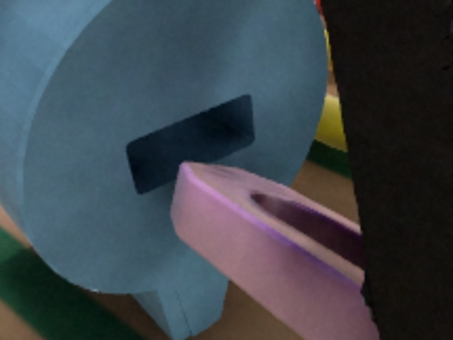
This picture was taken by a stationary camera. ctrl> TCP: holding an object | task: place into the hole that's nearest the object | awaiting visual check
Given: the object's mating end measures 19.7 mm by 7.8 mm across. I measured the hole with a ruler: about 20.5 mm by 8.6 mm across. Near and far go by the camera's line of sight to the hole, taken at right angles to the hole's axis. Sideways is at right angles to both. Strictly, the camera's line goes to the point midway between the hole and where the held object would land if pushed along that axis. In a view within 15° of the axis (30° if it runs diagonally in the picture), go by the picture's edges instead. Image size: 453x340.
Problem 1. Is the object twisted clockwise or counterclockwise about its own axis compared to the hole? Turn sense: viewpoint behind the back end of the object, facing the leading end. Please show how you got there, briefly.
Across its leading end, its midline runs from (193, 217) to (211, 162)
Matched to the hole, that would run from (205, 214) to (200, 165)
So it's rolled about 29° clockwise
Final answer: Clockwise
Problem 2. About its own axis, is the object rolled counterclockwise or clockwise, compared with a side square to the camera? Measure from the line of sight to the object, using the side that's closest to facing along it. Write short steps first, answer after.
Across its leading end, its midline runs from (193, 217) to (211, 162)
Square to the camera, that would run from (186, 215) to (218, 165)
So it's rolled about 20° counterclockwise
Final answer: Counterclockwise
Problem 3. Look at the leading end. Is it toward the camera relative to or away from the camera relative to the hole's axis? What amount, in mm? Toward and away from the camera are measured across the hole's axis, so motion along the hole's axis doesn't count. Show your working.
Leading end at (202, 190), hole at (195, 143)
Gap along the axis ≈ 3.7 mm
Pushed straight in, it lands at (185, 176)
Its miss has a component of 13.1 px away from the camera
Scale that way ≈ 5.1 px/mm
Offset = 13.1 / 5.1 = 2.6 mm
Final answer: Away, 2.6 mm
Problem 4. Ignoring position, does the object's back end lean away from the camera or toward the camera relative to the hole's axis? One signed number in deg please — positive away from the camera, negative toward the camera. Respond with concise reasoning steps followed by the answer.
If it were straight, the object would be seen about 50° from end-on
It's seen about 47° from end-on
Its back end leans 50 - 47 = 3° toward the camera, so its leading end points away from the camera
Final answer: -3
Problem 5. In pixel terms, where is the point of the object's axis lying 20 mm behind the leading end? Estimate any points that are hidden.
(317, 262)
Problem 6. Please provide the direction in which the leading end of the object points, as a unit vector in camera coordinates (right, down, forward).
[-0.59, -0.40, 0.70]
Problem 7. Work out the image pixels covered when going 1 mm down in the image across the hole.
7.7
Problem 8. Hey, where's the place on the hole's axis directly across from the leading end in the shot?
(212, 156)
